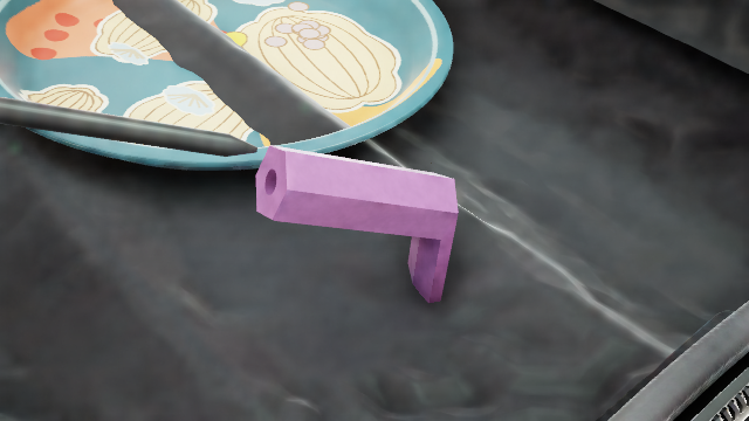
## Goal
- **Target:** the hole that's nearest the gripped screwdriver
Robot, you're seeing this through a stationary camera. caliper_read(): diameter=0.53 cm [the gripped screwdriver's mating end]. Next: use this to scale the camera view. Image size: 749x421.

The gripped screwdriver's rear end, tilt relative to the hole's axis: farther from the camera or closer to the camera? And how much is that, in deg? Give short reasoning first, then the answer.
If it were straight, the gripped screwdriver would be seen about 67° from end-on
It's seen about 72° from end-on
Its rear end leans 72 - 67 = 5° farther from the camera, so its leading end points closer to the camera
Final answer: Farther, 5 degrees
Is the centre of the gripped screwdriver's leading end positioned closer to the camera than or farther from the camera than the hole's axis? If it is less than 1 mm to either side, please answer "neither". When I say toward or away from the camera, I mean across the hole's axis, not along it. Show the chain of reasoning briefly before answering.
Leading end at [256, 149], hole at [270, 182]
Gap along the axis ≈ 3.3 mm
Pushed straight in, it lands at [269, 151]
Its miss has a component of 5.8 px farther from the camera
Scale that way ≈ 1.78 px/mm
Offset = 5.8 / 1.78 = 3.3 mm
Final answer: Farther
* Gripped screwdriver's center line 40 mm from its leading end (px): [73, 121]
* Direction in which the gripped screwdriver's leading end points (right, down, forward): [0.88, 0.11, 0.46]
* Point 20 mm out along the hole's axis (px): [186, 170]
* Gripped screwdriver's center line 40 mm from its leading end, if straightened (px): [75, 120]
